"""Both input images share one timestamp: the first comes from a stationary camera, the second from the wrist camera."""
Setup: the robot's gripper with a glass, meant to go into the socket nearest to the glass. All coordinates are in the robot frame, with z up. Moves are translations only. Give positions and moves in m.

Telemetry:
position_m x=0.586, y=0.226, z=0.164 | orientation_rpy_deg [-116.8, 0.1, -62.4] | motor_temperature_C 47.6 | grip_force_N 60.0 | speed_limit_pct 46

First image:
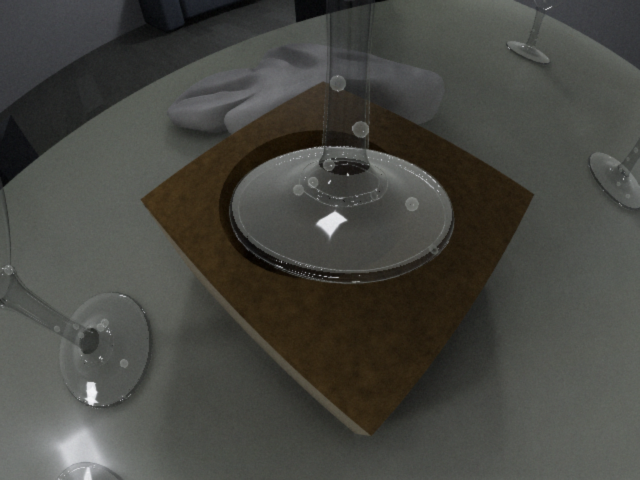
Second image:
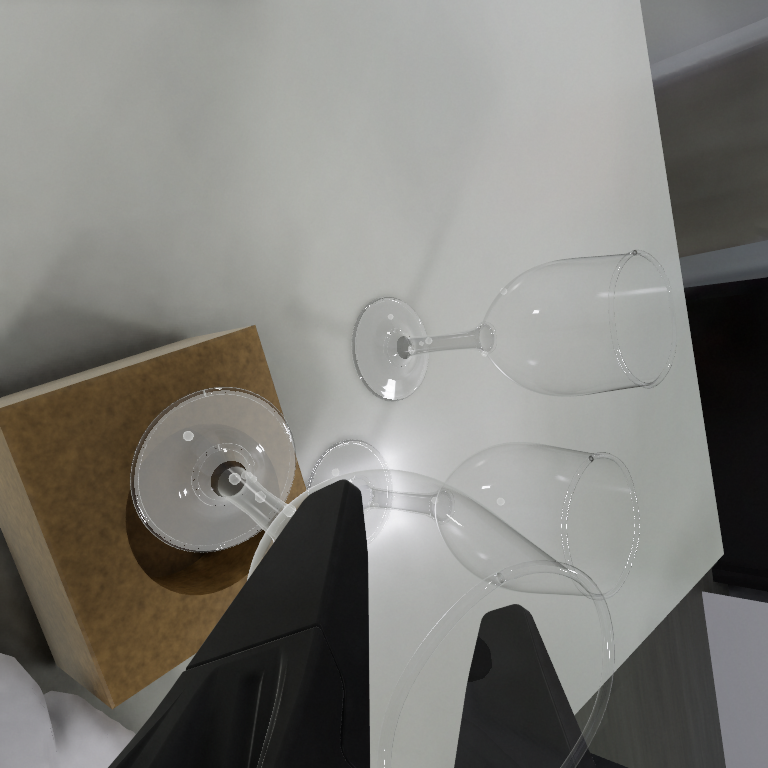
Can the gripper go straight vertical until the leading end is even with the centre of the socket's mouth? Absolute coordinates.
x=0.586, y=0.226, z=0.156
